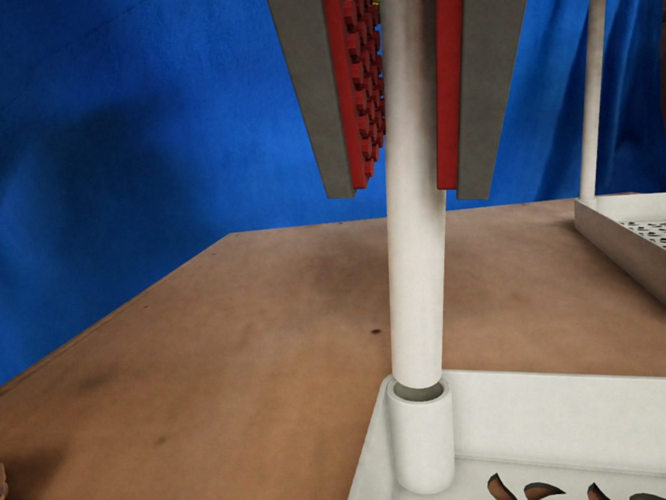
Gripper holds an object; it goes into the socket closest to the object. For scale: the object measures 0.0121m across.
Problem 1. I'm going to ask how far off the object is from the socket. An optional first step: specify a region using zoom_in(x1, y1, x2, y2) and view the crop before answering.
zoom_in(280, 250, 500, 470)
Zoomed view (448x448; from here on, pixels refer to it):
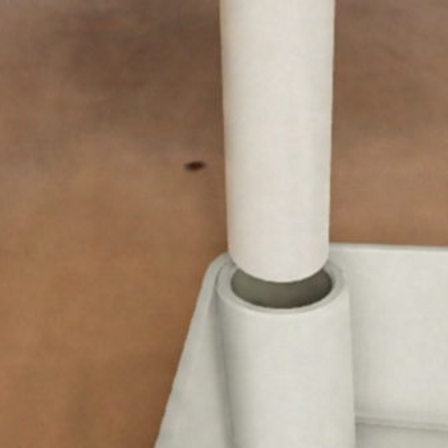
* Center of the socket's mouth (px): (280,279)
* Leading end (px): (277,249)
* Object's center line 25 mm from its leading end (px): (276,71)
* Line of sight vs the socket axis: 59°
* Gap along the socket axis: 3.8 mm
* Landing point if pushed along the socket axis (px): (279,277)

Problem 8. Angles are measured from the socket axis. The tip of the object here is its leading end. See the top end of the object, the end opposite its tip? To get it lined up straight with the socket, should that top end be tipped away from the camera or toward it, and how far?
Away from the camera, 11 degrees.

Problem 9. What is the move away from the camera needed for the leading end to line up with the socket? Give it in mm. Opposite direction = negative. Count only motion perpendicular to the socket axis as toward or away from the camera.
-0.5

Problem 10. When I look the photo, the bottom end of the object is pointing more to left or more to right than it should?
left

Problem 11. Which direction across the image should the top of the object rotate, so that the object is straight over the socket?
Left
